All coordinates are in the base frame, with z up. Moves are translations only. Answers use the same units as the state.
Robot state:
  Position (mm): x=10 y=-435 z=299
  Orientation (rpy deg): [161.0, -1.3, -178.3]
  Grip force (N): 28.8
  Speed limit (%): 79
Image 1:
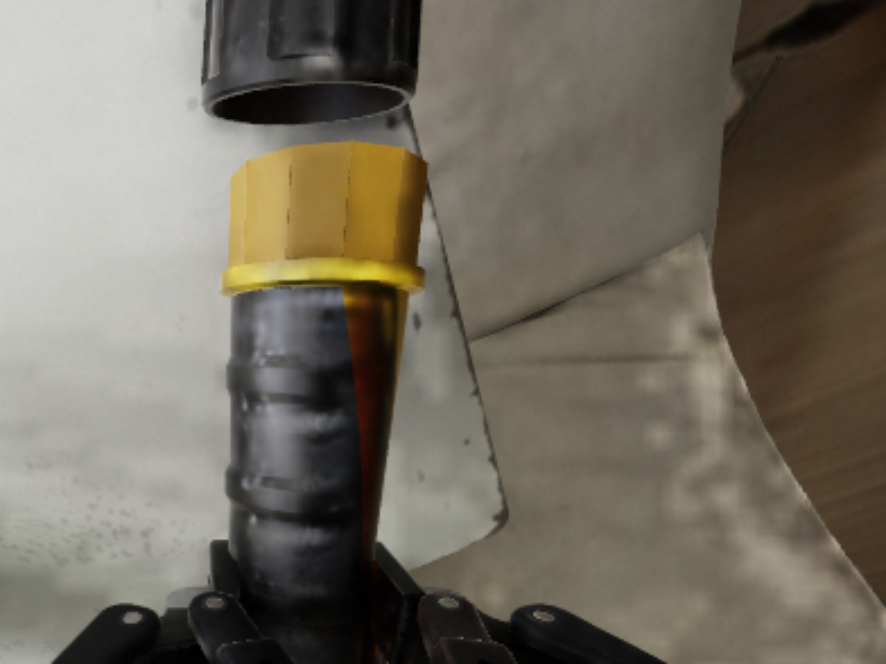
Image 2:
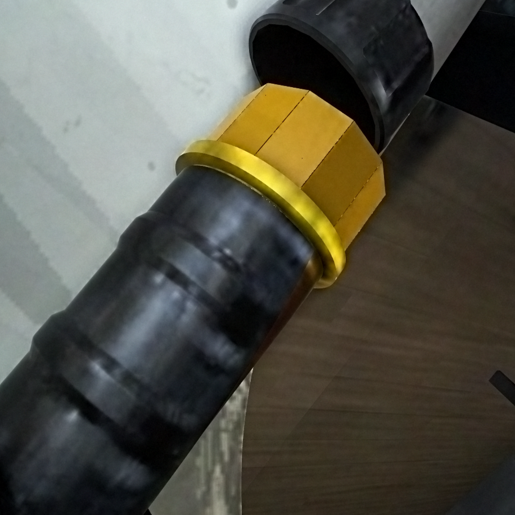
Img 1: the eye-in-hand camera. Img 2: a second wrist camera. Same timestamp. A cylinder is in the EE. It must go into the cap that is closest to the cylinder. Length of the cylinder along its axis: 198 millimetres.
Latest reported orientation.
[161.0, -1.3, -178.3]

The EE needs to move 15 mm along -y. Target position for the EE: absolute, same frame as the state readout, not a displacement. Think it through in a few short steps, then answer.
Now at x=10 y=-435 z=299
Move by x=0 y=-15 z=0
x: 10 + 0 = 10
y: -435 - 15 = -450
z: 299 + 0 = 299
Answer: x=10 y=-450 z=299
